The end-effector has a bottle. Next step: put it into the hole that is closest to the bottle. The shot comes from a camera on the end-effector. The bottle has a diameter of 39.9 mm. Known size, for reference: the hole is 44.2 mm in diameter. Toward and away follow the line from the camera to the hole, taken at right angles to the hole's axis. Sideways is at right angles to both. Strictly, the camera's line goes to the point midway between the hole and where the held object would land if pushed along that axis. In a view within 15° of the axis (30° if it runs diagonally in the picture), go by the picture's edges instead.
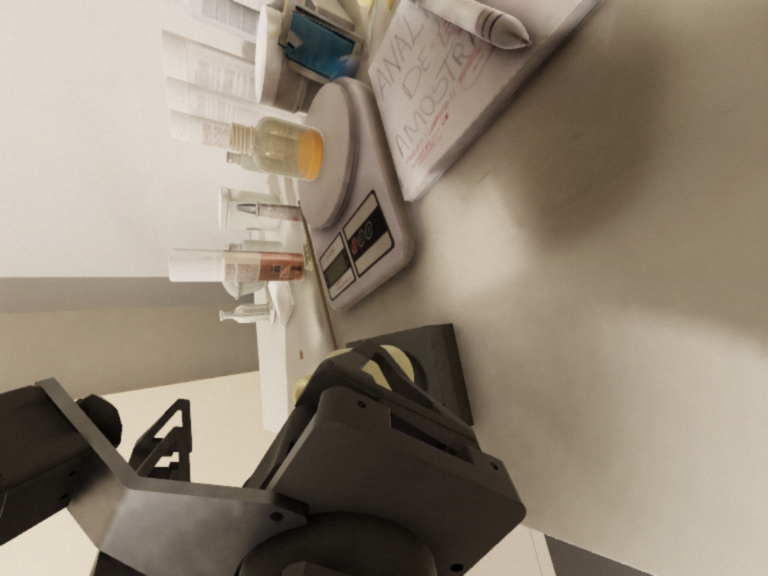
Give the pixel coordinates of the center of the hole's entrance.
(398, 382)
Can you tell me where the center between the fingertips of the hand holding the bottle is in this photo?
(356, 371)
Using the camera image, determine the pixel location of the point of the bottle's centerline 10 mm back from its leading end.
(380, 376)
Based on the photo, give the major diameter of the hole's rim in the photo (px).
68
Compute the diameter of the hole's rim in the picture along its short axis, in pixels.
54
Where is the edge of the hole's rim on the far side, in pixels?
(373, 390)
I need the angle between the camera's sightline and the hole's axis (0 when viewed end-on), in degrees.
34.3
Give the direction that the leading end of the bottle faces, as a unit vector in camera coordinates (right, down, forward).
[0.57, 0.10, 0.82]
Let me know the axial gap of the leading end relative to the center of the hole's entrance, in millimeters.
5
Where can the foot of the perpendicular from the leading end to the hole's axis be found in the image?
(394, 384)
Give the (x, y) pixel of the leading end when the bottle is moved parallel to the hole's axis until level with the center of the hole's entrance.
(393, 373)
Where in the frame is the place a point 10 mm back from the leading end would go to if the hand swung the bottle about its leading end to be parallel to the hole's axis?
(380, 377)
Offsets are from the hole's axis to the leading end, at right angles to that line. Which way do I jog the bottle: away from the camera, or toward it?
toward
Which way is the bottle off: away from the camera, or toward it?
away
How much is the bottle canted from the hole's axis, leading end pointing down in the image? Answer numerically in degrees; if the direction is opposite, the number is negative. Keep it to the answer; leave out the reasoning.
1.3
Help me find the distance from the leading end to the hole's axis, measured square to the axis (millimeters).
7
